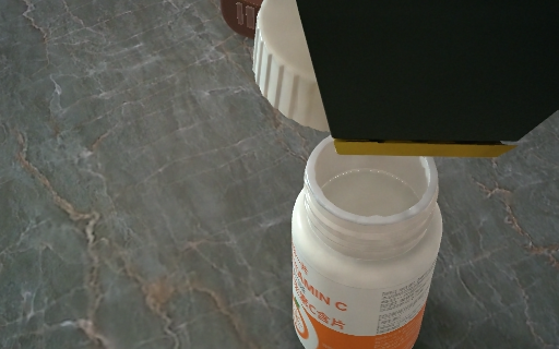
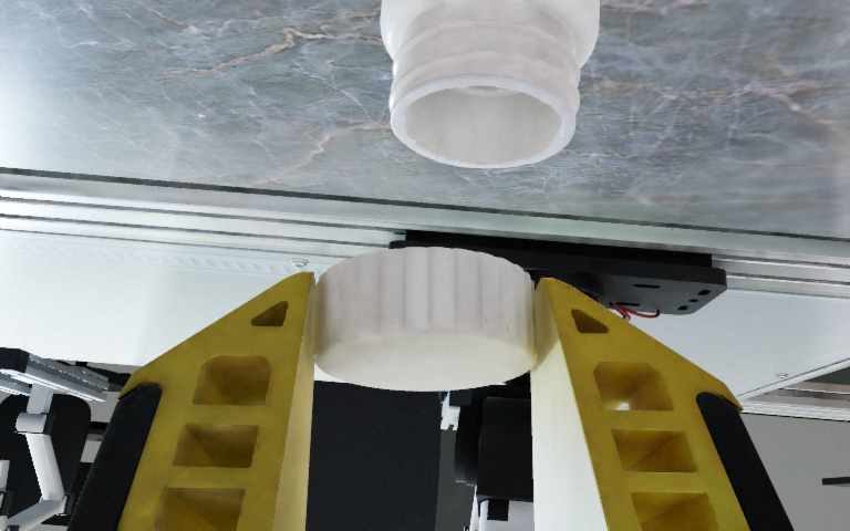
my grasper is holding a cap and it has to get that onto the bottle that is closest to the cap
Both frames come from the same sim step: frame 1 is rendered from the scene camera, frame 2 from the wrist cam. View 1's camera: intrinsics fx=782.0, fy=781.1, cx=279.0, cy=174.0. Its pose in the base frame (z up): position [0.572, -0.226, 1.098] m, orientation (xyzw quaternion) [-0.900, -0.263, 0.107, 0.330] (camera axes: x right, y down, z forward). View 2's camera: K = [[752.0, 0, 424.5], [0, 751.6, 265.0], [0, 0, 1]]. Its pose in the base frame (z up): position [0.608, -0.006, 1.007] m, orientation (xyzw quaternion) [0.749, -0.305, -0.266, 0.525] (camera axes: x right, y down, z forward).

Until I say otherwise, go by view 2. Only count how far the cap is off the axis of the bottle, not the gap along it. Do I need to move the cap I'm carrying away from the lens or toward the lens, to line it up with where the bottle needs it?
I need to move it toward the lens.
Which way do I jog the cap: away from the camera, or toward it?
toward
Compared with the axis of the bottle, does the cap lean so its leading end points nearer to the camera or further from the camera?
further
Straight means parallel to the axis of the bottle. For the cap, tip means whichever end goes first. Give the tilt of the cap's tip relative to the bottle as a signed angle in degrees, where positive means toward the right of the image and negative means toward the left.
-5°
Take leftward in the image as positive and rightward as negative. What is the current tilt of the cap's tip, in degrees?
5°
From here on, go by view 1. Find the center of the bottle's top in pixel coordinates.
(372, 171)
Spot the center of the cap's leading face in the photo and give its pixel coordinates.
(336, 69)
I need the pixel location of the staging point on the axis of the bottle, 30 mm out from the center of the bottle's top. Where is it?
(380, 90)
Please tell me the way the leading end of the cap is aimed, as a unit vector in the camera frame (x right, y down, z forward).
[-0.08, 0.60, 0.80]
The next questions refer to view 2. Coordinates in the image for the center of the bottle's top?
(482, 129)
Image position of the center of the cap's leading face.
(425, 291)
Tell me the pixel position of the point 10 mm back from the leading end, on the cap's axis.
(425, 341)
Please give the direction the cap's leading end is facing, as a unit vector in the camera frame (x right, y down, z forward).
[0.00, -0.92, 0.39]
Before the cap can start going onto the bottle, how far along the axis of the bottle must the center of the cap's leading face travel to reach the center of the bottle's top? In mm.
30.7 mm
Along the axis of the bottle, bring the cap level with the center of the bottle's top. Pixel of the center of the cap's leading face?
(436, 147)
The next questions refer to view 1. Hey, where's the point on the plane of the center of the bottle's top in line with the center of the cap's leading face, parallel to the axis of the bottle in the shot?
(332, 152)
